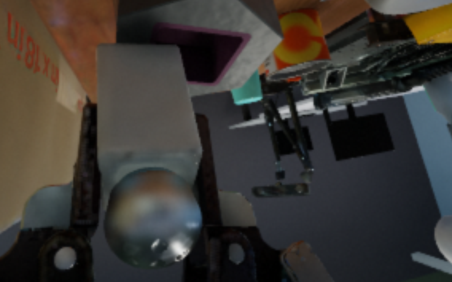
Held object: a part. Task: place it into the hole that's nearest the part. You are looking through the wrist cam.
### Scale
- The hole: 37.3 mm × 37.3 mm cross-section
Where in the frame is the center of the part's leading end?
(137, 78)
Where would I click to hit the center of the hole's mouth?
(190, 59)
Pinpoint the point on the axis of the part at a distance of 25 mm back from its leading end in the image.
(141, 113)
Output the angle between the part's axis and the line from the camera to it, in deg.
33
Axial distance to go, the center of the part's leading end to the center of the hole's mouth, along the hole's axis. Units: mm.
10.5 mm
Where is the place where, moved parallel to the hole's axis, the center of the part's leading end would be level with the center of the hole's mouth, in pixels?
(137, 59)
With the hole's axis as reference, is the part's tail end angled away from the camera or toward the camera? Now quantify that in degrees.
23° toward
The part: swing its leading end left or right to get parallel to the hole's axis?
Right
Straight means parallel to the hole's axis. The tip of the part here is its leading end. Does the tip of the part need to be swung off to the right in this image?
Yes.
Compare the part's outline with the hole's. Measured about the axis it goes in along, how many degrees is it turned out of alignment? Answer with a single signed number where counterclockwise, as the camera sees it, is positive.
+4 degrees
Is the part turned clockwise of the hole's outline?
No.
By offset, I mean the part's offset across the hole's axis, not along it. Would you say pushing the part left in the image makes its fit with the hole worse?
Yes
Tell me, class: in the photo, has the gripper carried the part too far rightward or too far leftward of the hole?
It has carried it too far leftward.
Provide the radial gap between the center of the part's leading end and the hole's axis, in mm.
25.3
